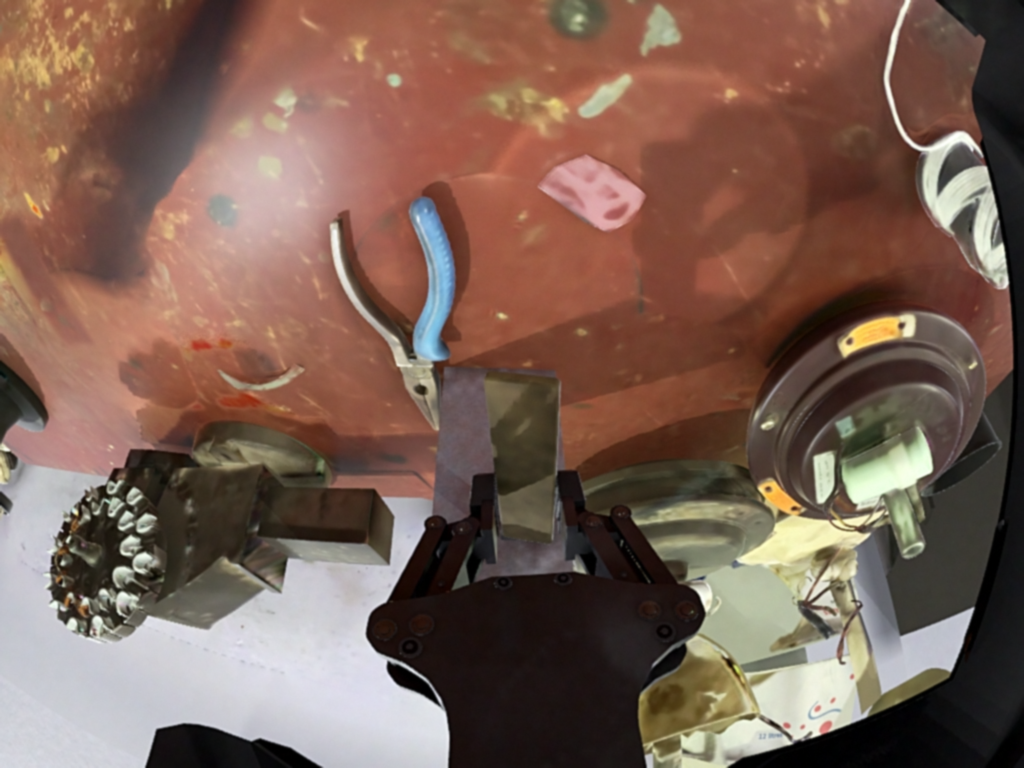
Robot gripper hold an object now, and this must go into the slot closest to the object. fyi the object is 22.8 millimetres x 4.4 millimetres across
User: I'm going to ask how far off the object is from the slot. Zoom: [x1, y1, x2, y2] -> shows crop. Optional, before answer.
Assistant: [430, 410, 600, 580]
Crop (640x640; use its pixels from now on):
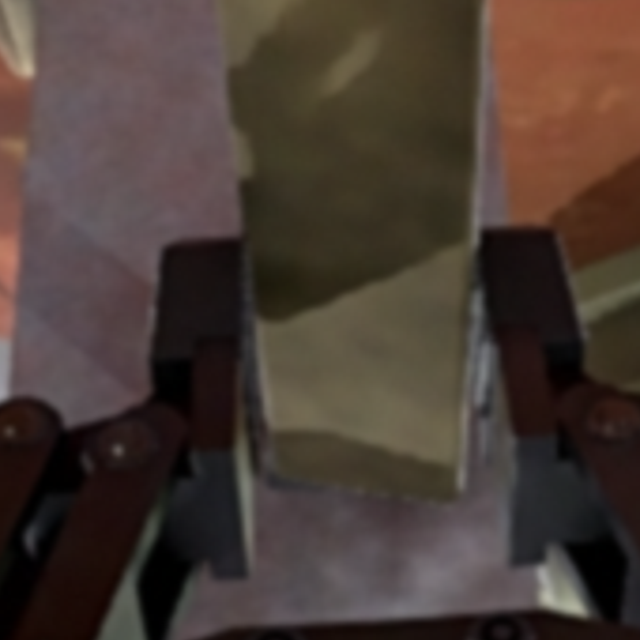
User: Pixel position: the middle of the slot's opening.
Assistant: (359, 469)
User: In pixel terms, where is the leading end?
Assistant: (367, 479)
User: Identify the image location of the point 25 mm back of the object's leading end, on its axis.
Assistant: (364, 370)
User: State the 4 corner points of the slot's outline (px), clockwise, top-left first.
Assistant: (264, 449), (452, 448), (454, 489), (264, 490)
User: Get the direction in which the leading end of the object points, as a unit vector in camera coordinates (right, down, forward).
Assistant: [0.04, 0.75, 0.66]
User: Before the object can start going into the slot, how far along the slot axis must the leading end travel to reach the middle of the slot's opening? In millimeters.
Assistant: 8.6 mm
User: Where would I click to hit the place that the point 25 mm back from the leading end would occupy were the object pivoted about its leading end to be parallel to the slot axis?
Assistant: (390, 404)
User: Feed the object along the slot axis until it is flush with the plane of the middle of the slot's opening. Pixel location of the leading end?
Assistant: (361, 501)
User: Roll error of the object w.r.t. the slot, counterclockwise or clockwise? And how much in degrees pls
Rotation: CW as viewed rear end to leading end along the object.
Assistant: clockwise, 14°
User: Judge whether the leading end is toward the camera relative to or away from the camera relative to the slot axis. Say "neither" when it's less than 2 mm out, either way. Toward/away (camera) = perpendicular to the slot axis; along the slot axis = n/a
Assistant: toward
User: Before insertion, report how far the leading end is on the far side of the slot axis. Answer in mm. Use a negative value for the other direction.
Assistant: -4.0
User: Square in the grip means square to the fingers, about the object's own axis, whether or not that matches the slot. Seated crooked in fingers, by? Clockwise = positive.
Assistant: +15°
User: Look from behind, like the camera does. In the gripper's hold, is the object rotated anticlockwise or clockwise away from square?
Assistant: It's rotated clockwise by 15 degrees.
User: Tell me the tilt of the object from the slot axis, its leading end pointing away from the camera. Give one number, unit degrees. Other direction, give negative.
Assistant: -8
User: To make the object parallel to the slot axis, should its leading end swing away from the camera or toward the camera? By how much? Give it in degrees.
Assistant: away, 8°
